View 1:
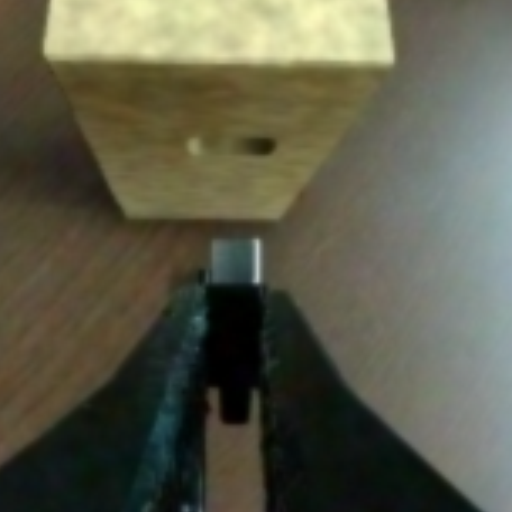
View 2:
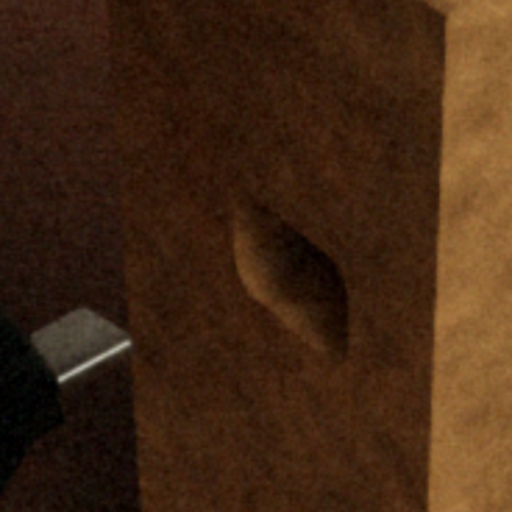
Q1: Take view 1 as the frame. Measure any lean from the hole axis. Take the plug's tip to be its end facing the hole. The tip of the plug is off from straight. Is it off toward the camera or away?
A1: toward
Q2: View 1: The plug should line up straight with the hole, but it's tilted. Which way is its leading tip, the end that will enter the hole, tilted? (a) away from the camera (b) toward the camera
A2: b
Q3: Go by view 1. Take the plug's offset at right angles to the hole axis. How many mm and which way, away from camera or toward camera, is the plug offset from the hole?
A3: 3.5 mm toward the camera.
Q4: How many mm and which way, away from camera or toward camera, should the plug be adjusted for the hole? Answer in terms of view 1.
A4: 3.5 mm away from the camera.
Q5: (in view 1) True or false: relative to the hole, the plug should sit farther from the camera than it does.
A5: True
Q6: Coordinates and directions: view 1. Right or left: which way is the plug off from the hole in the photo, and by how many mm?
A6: Right, 0.7 mm
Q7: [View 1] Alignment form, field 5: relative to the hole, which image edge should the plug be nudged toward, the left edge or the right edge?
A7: Left edge
